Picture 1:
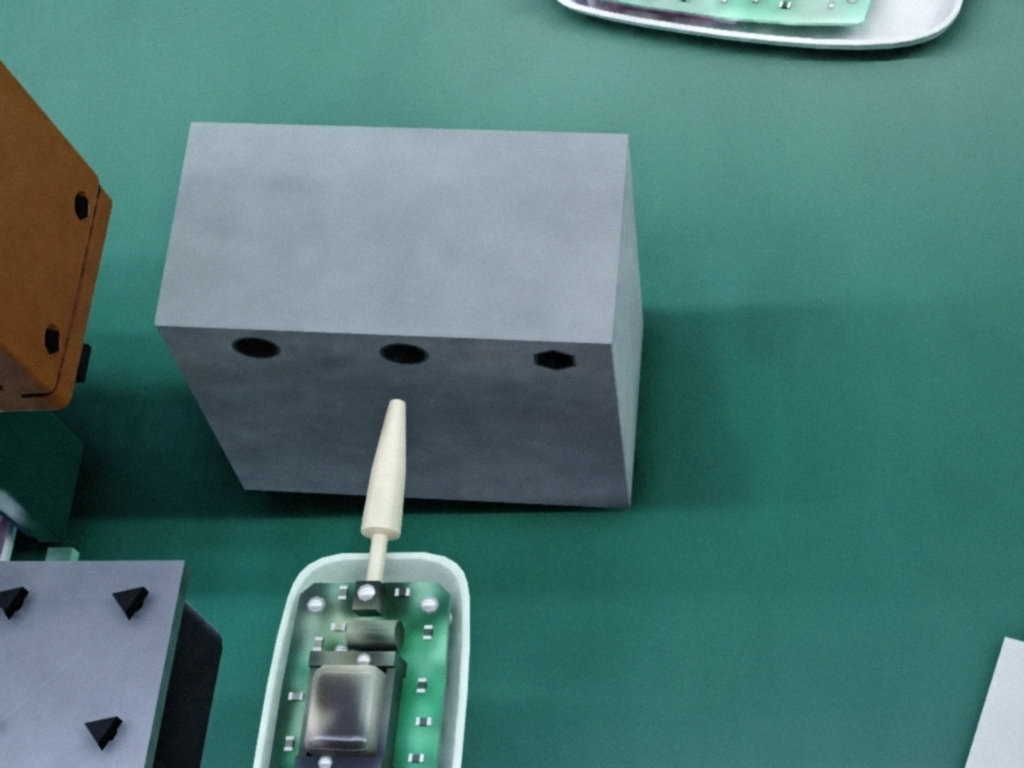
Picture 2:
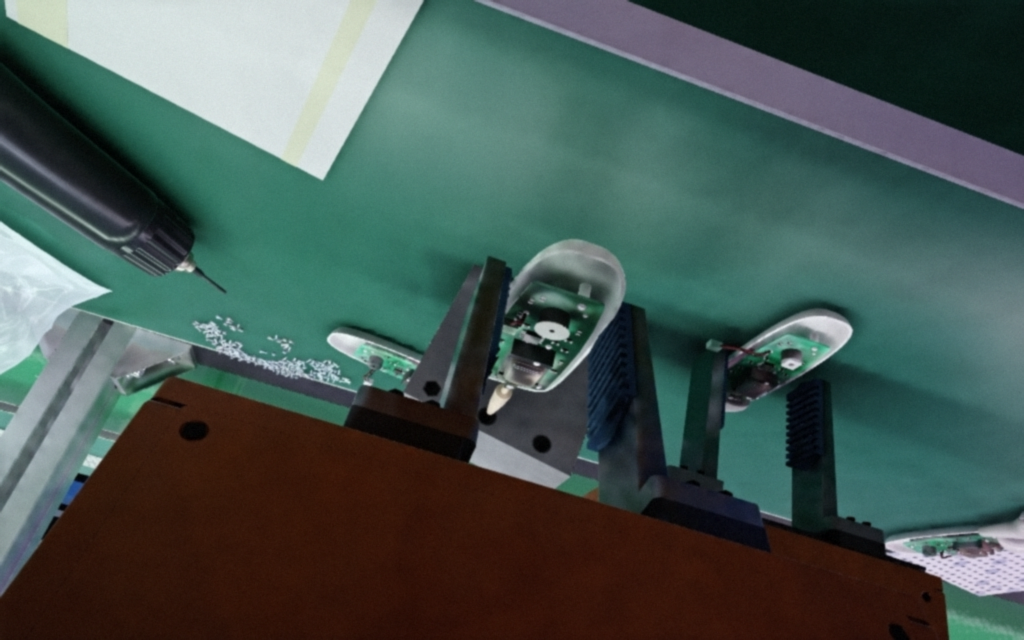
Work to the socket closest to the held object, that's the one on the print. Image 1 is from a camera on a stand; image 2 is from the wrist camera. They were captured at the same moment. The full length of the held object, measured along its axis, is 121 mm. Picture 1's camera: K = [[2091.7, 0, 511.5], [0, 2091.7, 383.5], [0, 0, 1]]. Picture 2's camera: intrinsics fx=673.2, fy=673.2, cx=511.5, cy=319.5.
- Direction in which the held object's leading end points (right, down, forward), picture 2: [-0.25, 0.45, 0.86]
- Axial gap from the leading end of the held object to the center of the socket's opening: 10.3 mm
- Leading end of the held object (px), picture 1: (397,402)

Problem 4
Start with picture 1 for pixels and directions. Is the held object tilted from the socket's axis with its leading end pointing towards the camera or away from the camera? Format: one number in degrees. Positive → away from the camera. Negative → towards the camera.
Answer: 0
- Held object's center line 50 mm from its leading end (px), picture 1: (361,679)
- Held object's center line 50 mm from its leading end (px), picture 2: (521,365)

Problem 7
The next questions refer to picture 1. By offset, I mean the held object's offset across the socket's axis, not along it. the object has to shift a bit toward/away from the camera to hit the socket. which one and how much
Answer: away, 2.0 mm
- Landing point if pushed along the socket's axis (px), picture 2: (484,419)
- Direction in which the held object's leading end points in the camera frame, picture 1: [0.10, -0.90, 0.42]
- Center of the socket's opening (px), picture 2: (487,416)
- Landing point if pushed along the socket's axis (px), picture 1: (404,349)
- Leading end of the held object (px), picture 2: (489,411)
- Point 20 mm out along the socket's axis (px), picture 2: (497,400)
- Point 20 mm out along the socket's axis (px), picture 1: (391,457)
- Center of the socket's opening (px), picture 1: (404,354)
